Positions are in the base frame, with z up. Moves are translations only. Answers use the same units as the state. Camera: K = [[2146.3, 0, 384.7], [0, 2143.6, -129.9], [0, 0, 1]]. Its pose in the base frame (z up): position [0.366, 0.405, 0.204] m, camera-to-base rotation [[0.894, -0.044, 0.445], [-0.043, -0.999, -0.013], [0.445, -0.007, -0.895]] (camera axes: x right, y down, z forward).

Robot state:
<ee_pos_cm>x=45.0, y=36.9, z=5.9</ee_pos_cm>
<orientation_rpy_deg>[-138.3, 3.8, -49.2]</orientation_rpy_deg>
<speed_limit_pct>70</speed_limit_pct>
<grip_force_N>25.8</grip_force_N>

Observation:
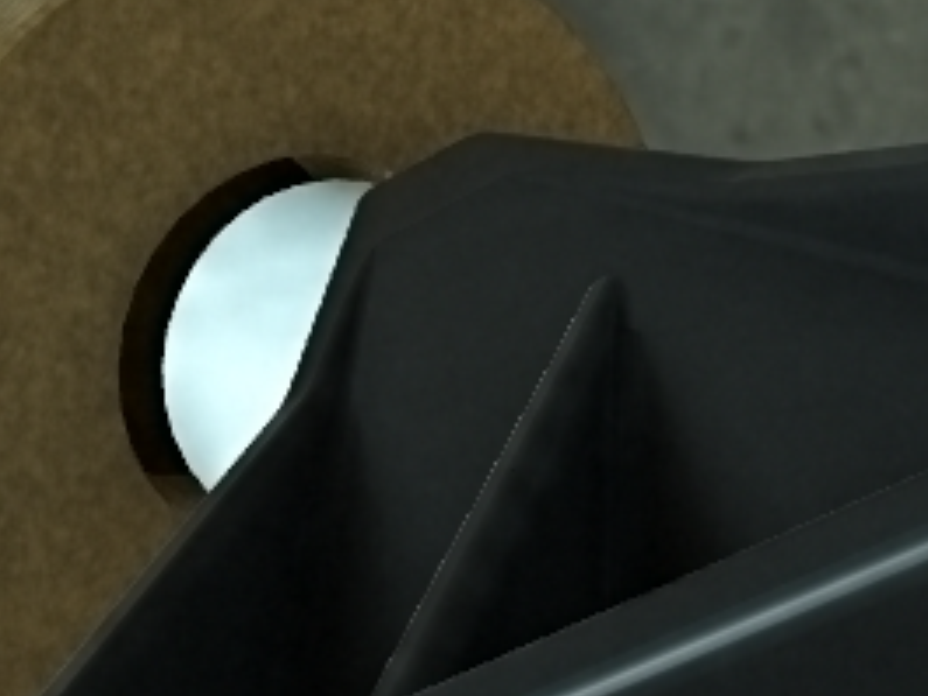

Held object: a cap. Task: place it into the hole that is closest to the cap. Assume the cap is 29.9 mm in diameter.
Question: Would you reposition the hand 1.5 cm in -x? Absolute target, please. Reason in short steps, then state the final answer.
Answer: Now at x=45.0, y=36.9, z=5.9
Move by x=-1.5, y=0.0, z=0.0
x: 45.0 - 1.5 = 43.5
y: 36.9 + 0.0 = 36.9
z: 5.9 + 0.0 = 5.9
Final answer: x=43.5, y=36.9, z=5.9
